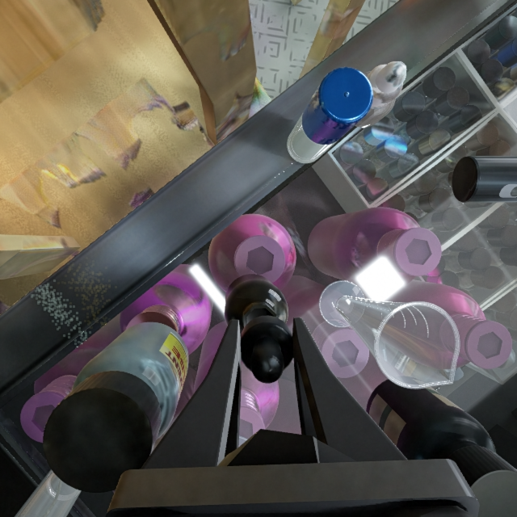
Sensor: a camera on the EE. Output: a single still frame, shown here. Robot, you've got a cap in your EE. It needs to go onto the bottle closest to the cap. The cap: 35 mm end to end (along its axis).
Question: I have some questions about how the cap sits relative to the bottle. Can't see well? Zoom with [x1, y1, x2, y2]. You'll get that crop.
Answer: [210, 270, 310, 370]
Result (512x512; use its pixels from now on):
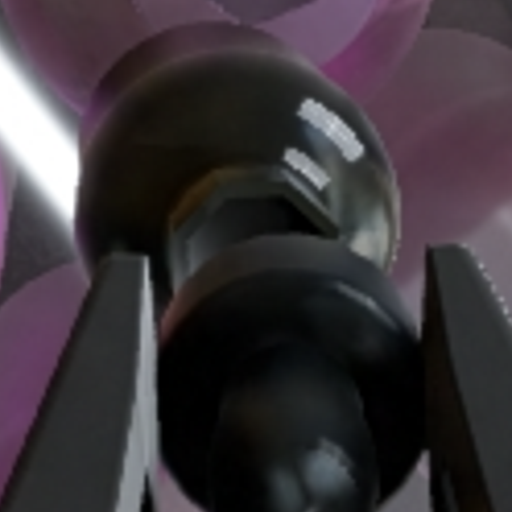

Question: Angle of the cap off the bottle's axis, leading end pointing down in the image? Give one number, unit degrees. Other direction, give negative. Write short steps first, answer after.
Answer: Leading end at [288, 360]
30 mm back along its center line: [293, 495]
If it were straight, that would be at [331, 468]
The difference has a component of 27.4 px down in the image
At about 14.53 px/mm, that's 27.4 / 14.53 = 1.9 mm
Its tail end leans asin(1.9 / 30) = 4° that way, so its leading end points up in the image
=> -4

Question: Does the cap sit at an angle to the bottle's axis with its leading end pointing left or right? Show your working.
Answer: Leading end at [288, 360]
30 mm back along its center line: [293, 495]
If it were straight, that would be at [331, 468]
The difference has a component of 37.4 px left
At about 14.64 px/mm, that's 37.4 / 14.64 = 2.6 mm
Its tail end leans asin(2.6 / 30) = 5° that way, so its leading end points right
=> right

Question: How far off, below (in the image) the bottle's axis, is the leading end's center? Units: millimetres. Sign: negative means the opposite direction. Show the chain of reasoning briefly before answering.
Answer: Leading end at [288, 360], bottle at [257, 264]
Gap along the axis ≈ 28.9 mm
Pushed straight on, it lands at [259, 287]
Its miss has a component of 22.6 px down in the image
Scale that way ≈ 10.34 px/mm
Offset = 22.6 / 10.34 = 2.2 mm
=> 2.2
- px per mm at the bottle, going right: 10.4
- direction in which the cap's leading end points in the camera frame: [0.01, -0.11, 0.99]
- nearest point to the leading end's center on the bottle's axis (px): [285, 334]
